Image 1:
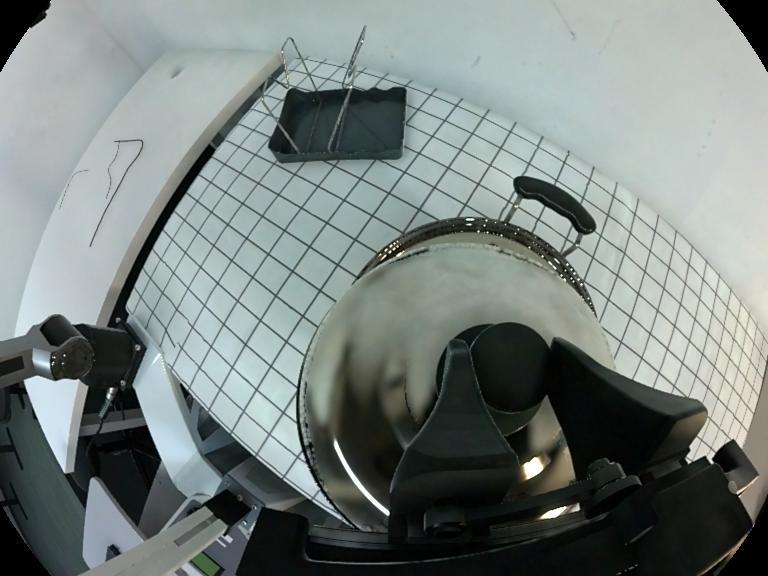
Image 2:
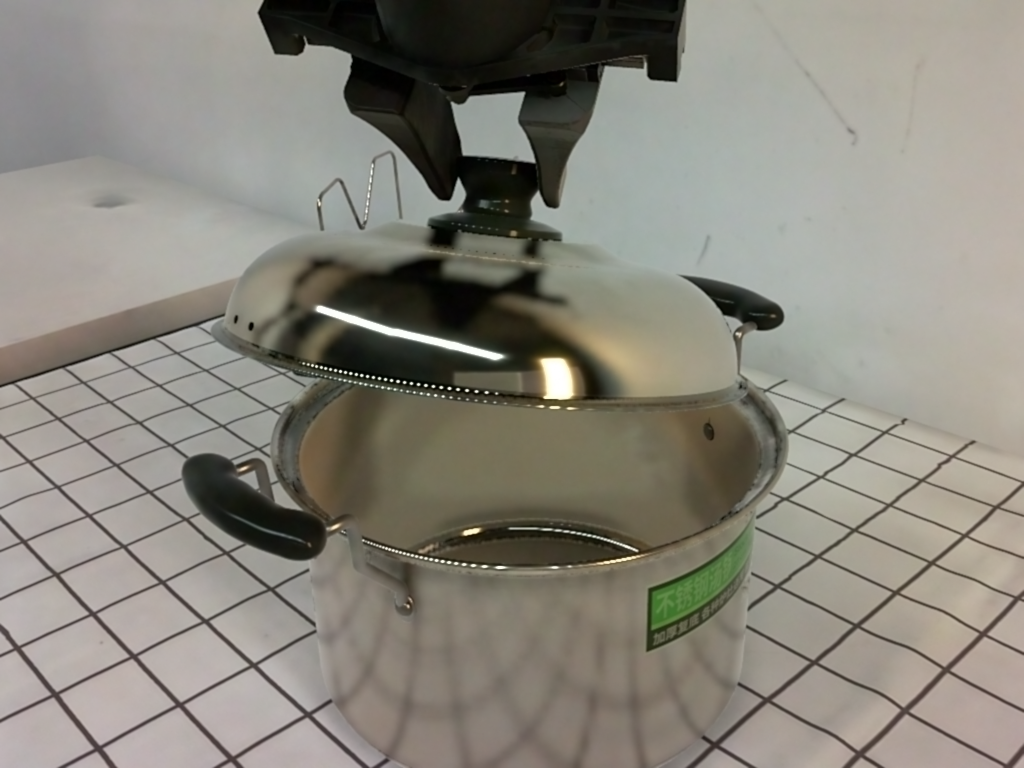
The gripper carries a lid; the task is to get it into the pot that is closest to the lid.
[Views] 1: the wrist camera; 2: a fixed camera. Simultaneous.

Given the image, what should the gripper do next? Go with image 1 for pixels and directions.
Swing the lid's back end 4° to the left and 16° toward the bottom of the picture, pivoting on its leading end. Shift the lid 13.7 mm to the right and 24.1 mm toward the top of the picture. Then slide it straight in.
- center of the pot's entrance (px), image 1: (478, 355)
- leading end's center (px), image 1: (469, 395)
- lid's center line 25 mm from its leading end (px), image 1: (480, 389)
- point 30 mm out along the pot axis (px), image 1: (486, 356)
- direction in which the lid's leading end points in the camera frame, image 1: [0.04, 0.47, 0.88]
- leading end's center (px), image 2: (482, 352)
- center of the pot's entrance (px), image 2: (528, 419)
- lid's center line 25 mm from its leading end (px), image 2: (488, 292)
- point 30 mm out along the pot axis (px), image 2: (527, 357)
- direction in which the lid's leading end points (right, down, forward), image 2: [-0.11, 0.98, 0.18]
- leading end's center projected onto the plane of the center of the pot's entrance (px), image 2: (485, 442)
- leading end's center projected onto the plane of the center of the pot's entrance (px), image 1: (460, 387)
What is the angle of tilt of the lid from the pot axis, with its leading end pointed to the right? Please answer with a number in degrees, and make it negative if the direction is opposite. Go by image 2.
-8
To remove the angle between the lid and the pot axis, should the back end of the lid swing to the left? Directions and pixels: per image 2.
yes
